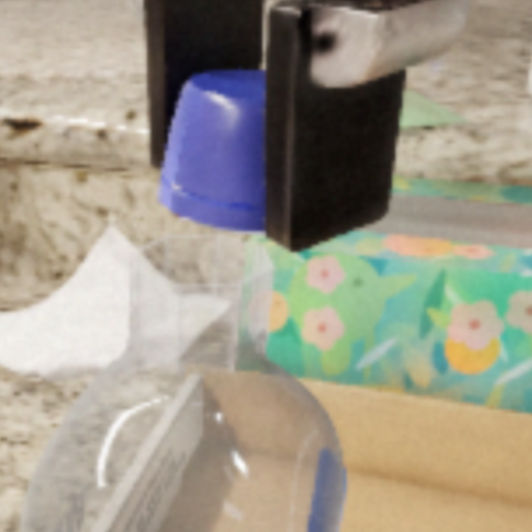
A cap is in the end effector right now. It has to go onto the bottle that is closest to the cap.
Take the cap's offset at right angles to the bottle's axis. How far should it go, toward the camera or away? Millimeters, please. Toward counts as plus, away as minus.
+12.7 mm
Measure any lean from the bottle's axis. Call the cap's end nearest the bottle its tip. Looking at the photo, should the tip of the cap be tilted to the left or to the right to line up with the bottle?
To the right.
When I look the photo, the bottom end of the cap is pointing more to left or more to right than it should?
left
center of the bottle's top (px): (199, 259)
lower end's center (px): (243, 206)
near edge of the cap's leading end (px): (243, 236)
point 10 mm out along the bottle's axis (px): (202, 204)
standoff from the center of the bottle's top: 5.4 mm
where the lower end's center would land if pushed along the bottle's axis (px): (241, 233)
